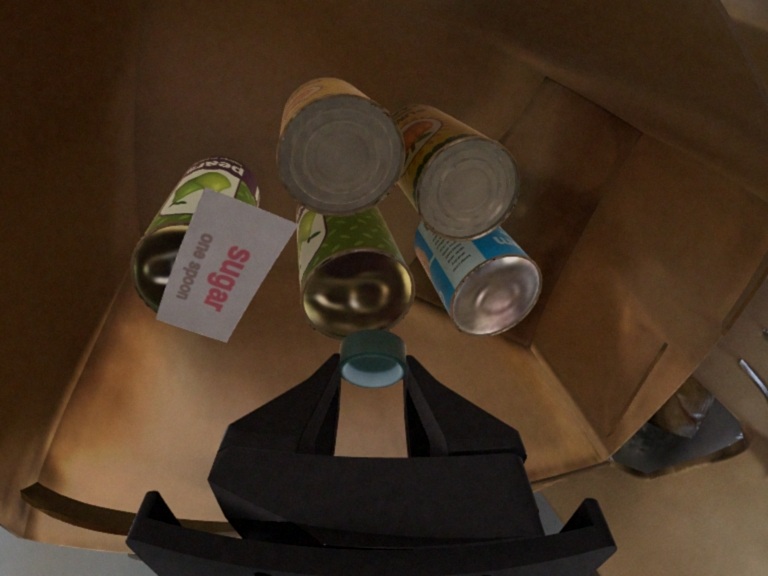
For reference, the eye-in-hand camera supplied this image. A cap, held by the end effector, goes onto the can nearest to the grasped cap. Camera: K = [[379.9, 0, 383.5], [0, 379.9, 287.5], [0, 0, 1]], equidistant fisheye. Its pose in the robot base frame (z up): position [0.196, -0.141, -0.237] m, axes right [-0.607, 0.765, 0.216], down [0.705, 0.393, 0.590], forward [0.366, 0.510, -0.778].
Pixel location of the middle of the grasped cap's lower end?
x=373, y=349

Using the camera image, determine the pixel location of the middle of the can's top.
x=358, y=297

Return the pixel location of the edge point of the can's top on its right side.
x=411, y=283

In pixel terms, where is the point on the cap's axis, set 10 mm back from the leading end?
x=372, y=369

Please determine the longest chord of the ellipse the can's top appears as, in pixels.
109

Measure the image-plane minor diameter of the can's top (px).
85

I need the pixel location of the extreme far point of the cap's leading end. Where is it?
x=378, y=366

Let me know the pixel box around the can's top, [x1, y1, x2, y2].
[303, 250, 411, 337]

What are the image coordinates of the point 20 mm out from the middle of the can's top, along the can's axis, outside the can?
x=365, y=324

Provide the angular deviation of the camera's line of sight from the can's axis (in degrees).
39

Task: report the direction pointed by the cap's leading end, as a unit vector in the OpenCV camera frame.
[0.00, -0.72, 0.69]

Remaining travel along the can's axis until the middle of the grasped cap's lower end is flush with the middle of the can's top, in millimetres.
35.3 mm

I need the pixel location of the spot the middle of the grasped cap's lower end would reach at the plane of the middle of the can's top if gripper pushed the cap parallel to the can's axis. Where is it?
x=359, y=298

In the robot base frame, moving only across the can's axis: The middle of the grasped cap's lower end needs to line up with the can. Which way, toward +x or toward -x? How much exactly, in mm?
0.1 mm -x

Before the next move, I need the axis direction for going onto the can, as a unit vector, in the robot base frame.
[0.00, 0.00, -1.00]

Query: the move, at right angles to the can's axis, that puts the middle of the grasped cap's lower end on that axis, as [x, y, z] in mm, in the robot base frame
[-0.1, -0.5, 0.0]

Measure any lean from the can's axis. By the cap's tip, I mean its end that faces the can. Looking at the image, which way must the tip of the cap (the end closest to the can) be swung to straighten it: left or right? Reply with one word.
left

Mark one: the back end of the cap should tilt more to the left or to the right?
right

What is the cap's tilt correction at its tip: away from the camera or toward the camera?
The tip needs 7° away from the camera.

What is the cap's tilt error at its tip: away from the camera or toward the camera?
The tip is off by 7° toward the camera.

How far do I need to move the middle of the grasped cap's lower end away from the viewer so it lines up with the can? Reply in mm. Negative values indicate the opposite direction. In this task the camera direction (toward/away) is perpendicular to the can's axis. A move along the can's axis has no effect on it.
-0.4
